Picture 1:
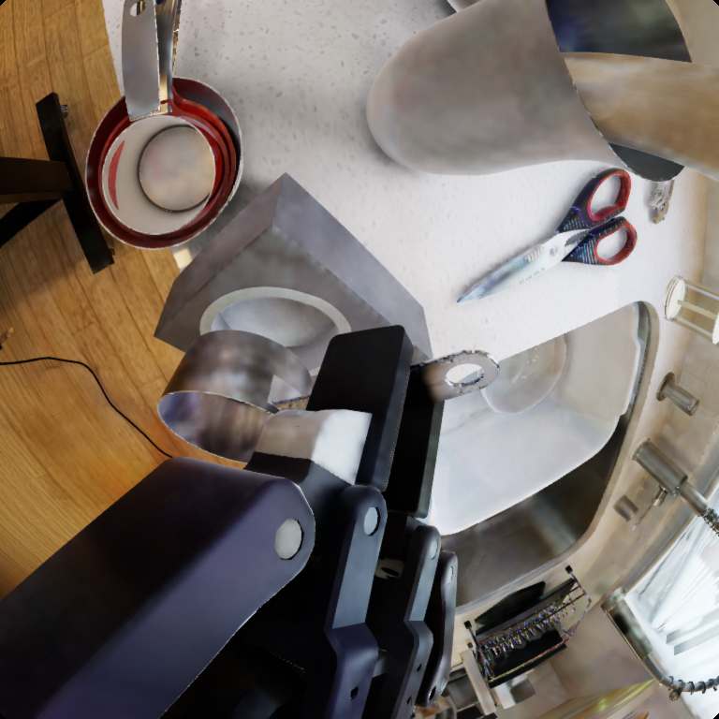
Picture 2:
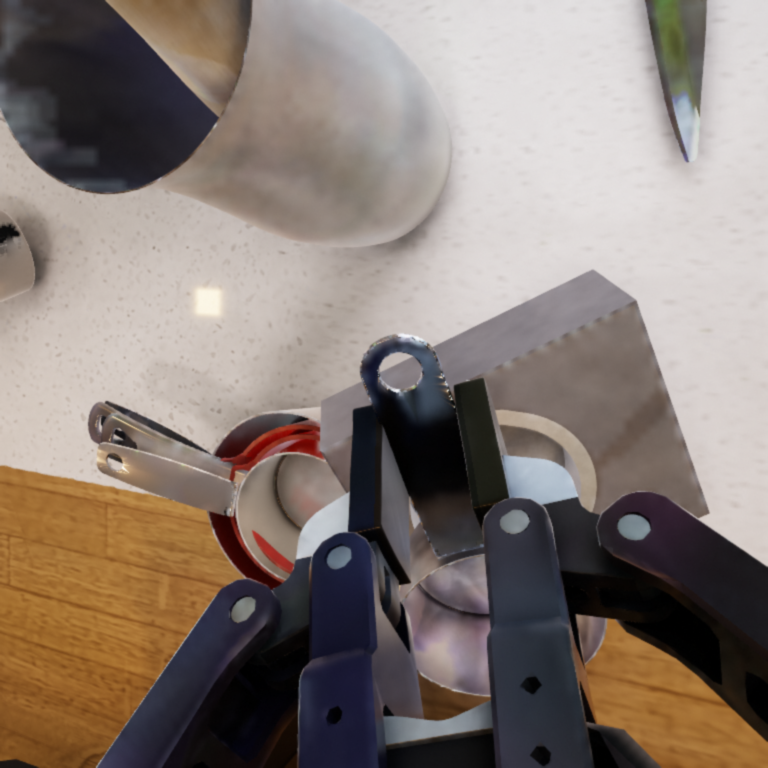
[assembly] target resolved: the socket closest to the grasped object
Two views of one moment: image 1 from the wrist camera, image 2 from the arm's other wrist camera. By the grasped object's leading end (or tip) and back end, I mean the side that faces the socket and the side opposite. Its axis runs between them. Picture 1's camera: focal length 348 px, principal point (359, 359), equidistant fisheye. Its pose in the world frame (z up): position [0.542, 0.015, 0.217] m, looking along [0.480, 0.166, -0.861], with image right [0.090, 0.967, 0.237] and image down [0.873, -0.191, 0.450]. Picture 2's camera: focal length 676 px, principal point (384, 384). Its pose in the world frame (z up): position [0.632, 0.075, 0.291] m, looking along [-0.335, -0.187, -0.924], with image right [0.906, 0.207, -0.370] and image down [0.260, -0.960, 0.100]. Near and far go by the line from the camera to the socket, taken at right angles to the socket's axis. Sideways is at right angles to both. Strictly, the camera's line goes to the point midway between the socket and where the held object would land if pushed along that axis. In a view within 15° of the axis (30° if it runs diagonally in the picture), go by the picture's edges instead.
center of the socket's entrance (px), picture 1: (275, 340)
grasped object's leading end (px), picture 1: (248, 372)
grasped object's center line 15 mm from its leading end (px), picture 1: (238, 405)
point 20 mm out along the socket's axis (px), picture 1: (271, 382)
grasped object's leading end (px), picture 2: (490, 556)
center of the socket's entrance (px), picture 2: (495, 501)
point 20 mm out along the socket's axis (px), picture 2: (510, 540)
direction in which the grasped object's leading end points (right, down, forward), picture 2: [0.05, -0.49, 0.87]
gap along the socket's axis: 17.5 mm
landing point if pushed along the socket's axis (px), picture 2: (478, 522)
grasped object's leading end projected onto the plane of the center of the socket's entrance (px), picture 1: (253, 336)
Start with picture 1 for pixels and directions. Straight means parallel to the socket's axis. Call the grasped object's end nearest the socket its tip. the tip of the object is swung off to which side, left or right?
right
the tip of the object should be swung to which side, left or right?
left
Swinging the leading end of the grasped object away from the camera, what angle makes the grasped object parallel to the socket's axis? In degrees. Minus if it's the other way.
-3
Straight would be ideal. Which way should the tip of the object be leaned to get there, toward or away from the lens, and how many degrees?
Toward the lens, 3°
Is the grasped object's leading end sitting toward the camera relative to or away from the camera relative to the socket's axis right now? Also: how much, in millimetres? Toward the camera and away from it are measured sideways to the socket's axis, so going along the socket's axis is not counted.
0.8 mm toward
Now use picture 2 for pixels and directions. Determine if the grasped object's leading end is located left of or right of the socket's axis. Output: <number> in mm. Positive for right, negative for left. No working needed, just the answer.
-7.5
